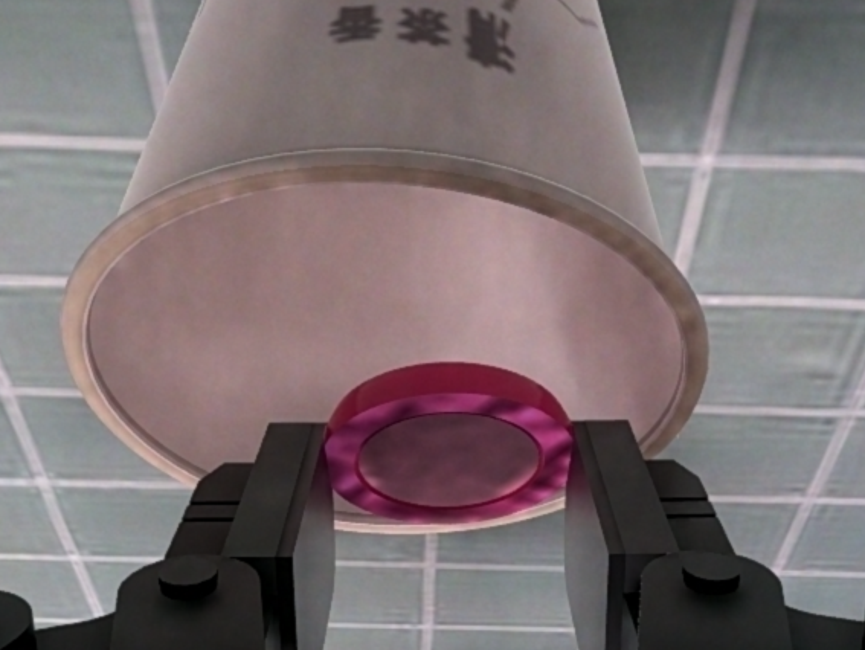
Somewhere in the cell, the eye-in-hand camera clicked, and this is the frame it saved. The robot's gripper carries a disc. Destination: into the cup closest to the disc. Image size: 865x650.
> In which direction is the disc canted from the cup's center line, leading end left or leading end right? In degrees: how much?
left, 1.2°
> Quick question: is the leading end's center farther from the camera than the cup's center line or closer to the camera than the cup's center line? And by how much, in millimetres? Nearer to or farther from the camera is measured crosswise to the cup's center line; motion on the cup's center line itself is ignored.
farther, 5.3 mm
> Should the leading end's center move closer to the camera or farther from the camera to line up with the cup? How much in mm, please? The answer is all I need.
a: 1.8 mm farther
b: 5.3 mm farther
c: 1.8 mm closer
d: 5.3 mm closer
d
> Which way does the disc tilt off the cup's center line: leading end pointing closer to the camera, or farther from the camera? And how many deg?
closer, 0.7°
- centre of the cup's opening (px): (389, 381)
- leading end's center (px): (448, 421)
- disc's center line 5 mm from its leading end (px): (449, 457)
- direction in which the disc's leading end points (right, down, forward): [-0.02, -0.82, 0.57]
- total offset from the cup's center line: 8.9 mm
